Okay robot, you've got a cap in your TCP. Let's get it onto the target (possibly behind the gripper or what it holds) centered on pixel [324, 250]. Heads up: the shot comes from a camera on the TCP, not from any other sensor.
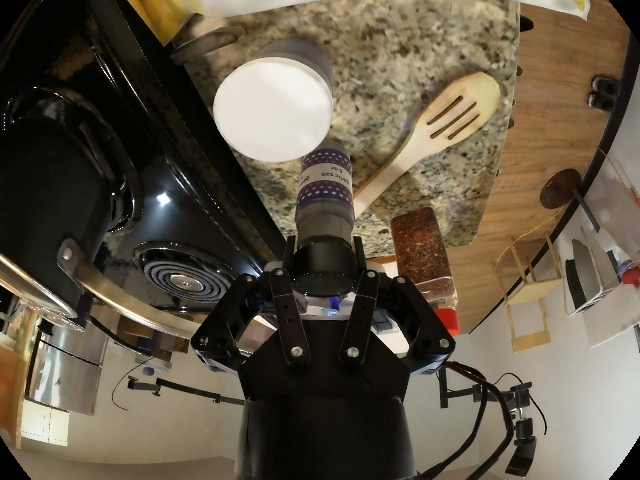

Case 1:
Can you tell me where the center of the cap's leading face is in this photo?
(325, 259)
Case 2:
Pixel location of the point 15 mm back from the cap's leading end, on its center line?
(324, 278)
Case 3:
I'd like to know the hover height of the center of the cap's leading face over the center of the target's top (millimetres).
6
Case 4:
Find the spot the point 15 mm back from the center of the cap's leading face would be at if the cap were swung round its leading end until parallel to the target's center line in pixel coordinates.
(324, 278)
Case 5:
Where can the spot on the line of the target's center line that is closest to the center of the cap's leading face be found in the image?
(324, 257)
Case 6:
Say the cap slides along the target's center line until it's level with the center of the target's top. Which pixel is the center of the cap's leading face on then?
(325, 252)
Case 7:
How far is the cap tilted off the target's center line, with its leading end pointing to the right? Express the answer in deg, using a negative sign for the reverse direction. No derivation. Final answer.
0
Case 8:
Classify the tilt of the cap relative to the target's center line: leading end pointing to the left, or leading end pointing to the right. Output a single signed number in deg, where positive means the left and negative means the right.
0
